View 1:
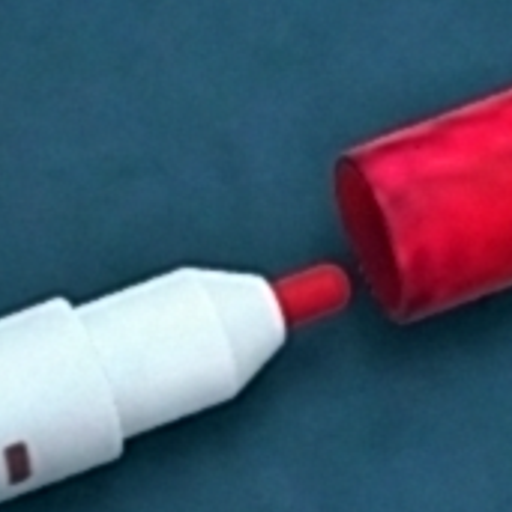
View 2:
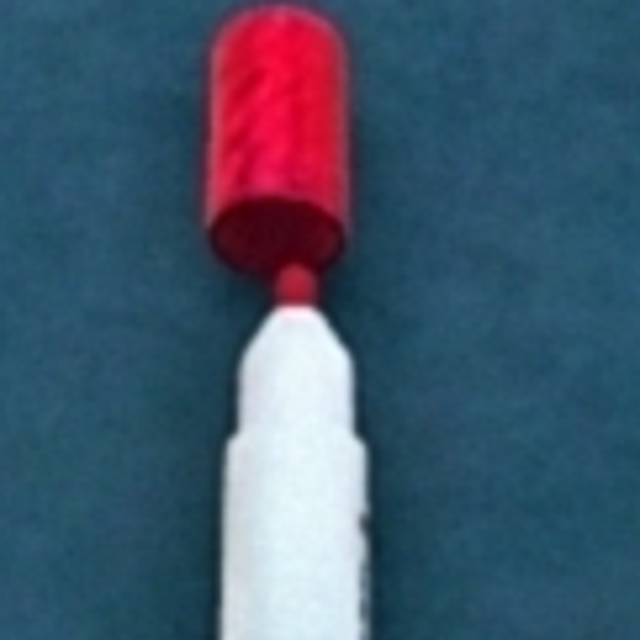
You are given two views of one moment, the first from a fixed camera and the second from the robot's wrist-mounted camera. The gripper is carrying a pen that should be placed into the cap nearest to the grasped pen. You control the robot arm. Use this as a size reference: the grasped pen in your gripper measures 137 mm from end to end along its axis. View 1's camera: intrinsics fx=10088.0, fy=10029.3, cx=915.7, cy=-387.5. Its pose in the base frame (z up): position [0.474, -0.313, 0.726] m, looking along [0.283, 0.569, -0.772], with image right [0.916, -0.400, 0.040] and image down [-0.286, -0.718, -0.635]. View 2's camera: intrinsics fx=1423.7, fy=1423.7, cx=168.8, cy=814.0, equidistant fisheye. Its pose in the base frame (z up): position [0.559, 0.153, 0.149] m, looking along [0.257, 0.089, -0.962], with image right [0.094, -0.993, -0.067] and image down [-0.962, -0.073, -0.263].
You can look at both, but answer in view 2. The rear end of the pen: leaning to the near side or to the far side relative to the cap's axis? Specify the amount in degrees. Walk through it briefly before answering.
Leading end at (296, 271)
30 mm back along its center line: (295, 504)
If it were straight, that would be at (293, 505)
The difference has a component of 1.2 px to the near side
At about 4.5 px/mm, that's 1.2 / 4.5 = 0.3 mm
Its rear end leans asin(0.3 / 30) = 1° that way, so its leading end points to the far side
Answer: near side, 1°

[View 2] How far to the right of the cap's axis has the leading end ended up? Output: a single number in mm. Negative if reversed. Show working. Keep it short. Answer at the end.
Leading end at (296, 271), cap at (277, 240)
Gap along the axis ≈ 3.1 mm
Pushed straight in, it lands at (296, 249)
Its miss has a component of 19.1 px right
Scale that way ≈ 8.93 px/mm
Offset = 19.1 / 8.93 = 2.1 mm
Answer: +2.1

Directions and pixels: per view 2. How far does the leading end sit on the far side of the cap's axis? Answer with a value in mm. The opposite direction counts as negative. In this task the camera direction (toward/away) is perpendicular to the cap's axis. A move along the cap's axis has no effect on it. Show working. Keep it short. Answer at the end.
View 2: leading end at (296, 271), cap at (277, 240)
View 1: leading end at (346, 281), cap at (369, 240)
Let g be the gap along the axis, d the offset away from view 2's camera, and s the offset to the right in view 2
s ≈ 2.1 mm
In view 2 it looks 3.4 mm out along the axis: 0.79 g + 0.62 d - 0.01 s = 3.4
In view 1 it looks 3.1 mm out along the axis: 0.97 g + 0.2 d - 0.13 s = 3.1
Solving: g = 3.2 mm, d = 1.5 mm
Answer: +1.5
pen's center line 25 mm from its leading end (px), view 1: (78, 381)
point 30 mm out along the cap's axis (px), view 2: (272, 471)
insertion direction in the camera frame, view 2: [0.05, -0.97, 0.26]
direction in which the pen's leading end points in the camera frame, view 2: [0.04, -0.96, 0.27]
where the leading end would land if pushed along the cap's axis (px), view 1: (380, 268)
